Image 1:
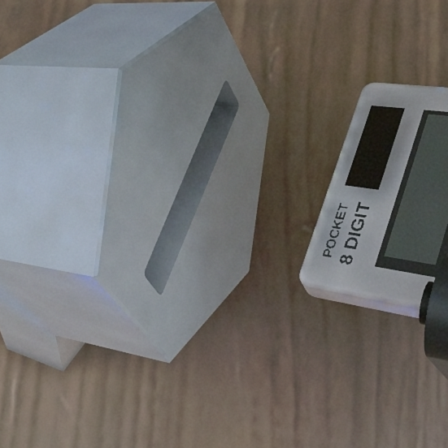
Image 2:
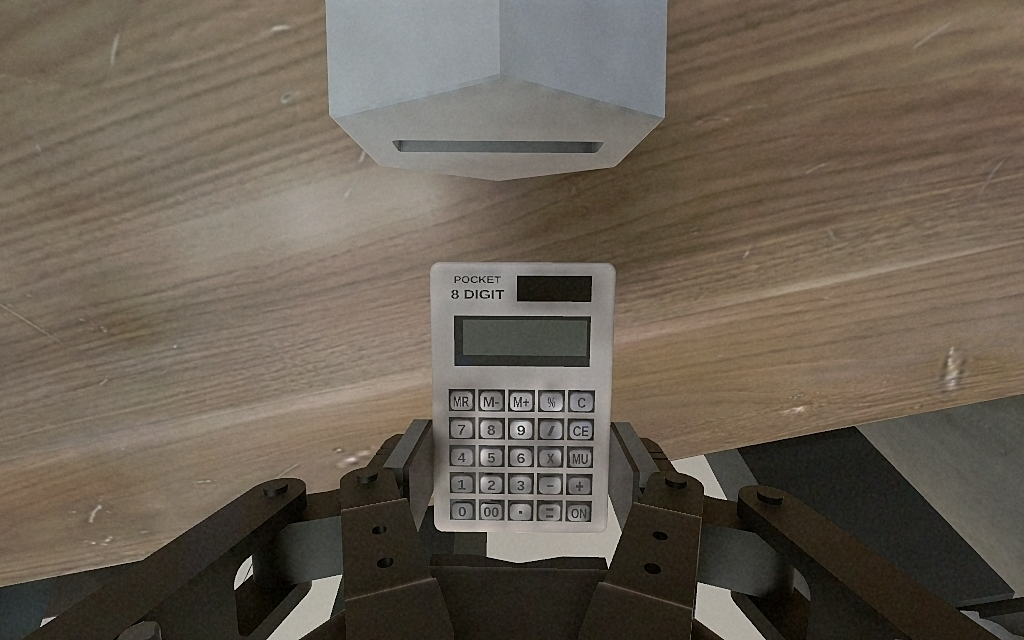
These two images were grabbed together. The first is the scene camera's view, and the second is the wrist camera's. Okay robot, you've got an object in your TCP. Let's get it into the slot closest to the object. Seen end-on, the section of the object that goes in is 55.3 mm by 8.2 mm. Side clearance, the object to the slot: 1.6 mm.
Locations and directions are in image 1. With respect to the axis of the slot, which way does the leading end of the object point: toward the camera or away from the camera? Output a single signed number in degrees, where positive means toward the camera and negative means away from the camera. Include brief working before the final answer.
Leading end at [334, 185]
20 mm back along its center line: [421, 196]
If it were straight, that would be at [421, 194]
The difference has a component of 0.8 px away from the camera
At about 1.29 px/mm, that's 0.8 / 1.29 = 0.6 mm
Its back end leans asin(0.6 / 20) = 2° that way, so its leading end points toward the camera
Answer: +2
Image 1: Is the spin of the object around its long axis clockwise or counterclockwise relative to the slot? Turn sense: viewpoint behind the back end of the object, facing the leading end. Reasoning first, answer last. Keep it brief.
Across its leading end, its midline runs from [299, 287] to [366, 90]
Matched to the slot, that would run from [298, 284] to [367, 93]
So it's rolled about 3° counterclockwise
Answer: counterclockwise
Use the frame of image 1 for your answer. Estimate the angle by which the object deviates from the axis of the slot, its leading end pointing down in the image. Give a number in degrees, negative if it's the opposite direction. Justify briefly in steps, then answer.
Leading end at [334, 185]
20 mm back along its center line: [421, 196]
If it were straight, that would be at [421, 194]
The difference has a component of 2.2 px down in the image
At about 4.47 px/mm, that's 2.2 / 4.47 = 0.5 mm
Its back end leans asin(0.5 / 20) = 1° that way, so its leading end points up in the image
Answer: -1
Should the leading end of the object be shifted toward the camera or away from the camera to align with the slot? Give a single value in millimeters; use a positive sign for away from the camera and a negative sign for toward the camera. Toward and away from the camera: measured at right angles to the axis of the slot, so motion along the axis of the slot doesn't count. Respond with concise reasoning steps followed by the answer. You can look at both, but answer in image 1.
Image 1: leading end at [334, 185], slot at [194, 184]
Image 2: leading end at [522, 262], slot at [498, 146]
Let g be the gap along the axis, d the offset away from image 1's camera, and s the offset downward in image 1
s ≈ -3.4 mm
In image 1 it looks 32.5 mm out along the axis: 0.88 g + 0.47 d = 32.5
In image 2 it looks 7.1 mm across the axis (right is positive): 0.51 d - 0.86 s = 7.1
Solving: g = 32.6 mm, d = 8.2 mm
Answer: -8.2
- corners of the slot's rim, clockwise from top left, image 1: [225, 77], [239, 105], [160, 296], [142, 274]
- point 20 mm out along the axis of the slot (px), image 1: [268, 192]
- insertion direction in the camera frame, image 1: [-0.78, -0.13, 0.61]
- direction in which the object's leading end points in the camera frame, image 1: [-0.80, -0.15, 0.58]
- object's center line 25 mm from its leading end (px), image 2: [522, 344]
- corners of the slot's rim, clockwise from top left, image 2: [390, 140], [605, 141], [596, 153], [399, 151]
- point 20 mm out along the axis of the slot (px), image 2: [498, 218]
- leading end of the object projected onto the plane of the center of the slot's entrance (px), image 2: [522, 152]
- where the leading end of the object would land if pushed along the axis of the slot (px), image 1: [211, 173]
